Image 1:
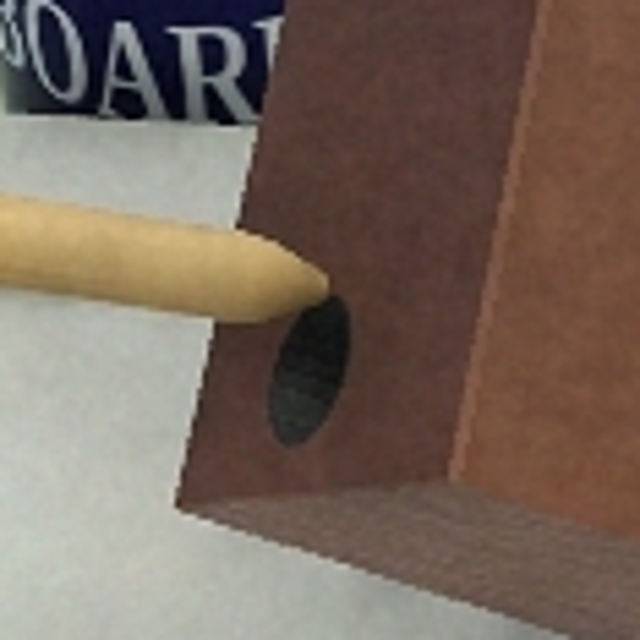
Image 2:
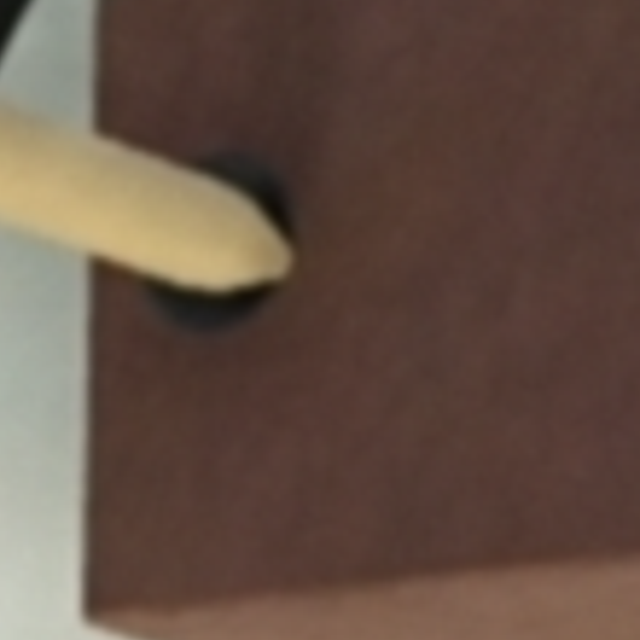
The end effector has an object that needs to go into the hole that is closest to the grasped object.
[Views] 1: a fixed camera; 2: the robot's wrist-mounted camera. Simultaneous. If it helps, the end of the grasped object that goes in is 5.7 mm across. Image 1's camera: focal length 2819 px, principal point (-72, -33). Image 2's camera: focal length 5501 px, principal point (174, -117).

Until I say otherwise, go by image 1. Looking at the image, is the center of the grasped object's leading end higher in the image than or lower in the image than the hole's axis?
higher
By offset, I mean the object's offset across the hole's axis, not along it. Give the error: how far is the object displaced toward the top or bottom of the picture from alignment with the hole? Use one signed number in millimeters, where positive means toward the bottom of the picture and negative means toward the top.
-5 mm
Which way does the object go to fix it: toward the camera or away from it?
Away from the camera, 1 mm.
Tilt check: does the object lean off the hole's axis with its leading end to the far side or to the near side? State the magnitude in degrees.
far side, 0.9°
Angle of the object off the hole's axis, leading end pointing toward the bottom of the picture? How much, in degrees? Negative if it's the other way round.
-9.7
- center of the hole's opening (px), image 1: (309, 369)
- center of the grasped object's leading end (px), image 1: (321, 288)
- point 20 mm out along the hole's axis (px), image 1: (26, 271)
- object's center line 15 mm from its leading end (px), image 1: (100, 255)
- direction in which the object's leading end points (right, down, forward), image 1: [0.94, 0.17, 0.30]
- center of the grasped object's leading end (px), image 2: (277, 260)
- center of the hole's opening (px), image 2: (216, 242)
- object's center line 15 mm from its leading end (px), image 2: (83, 190)
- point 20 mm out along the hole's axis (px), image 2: (6, 148)
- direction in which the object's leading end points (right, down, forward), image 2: [0.67, 0.28, 0.69]
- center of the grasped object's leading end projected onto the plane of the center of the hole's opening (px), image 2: (290, 266)
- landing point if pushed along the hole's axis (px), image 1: (339, 295)
